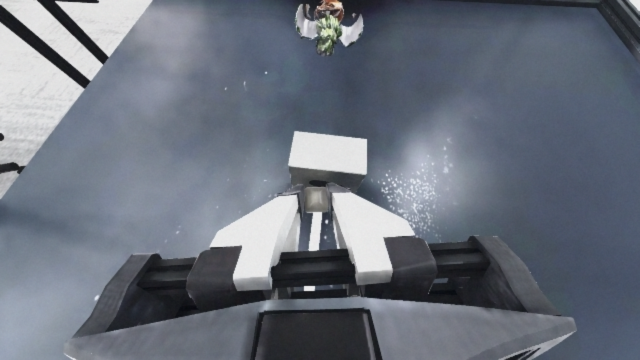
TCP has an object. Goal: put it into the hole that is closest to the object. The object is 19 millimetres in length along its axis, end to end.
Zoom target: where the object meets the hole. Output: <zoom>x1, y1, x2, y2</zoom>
<zoom>260, 150, 360, 250</zoom>
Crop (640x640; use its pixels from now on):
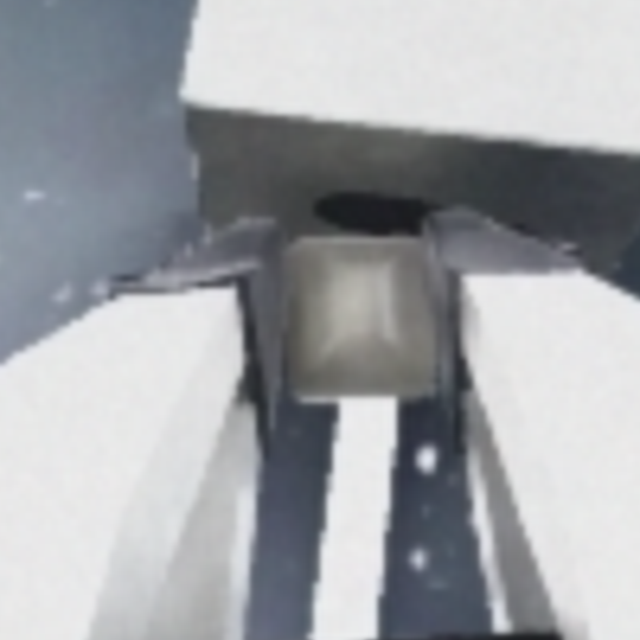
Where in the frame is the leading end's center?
(356, 242)
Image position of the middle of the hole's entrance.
(387, 216)
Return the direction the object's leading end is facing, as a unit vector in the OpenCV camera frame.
[-0.05, -0.91, 0.40]
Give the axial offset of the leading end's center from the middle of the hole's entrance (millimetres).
3.9 mm
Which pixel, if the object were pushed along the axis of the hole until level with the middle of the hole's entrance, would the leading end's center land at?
(359, 213)
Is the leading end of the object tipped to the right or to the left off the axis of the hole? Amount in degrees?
left, 8.8 degrees
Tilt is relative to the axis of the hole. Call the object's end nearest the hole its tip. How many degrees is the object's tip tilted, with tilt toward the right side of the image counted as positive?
-8.8°
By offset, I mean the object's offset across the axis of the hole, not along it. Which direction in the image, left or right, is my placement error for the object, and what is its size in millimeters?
Left, 3.5 mm
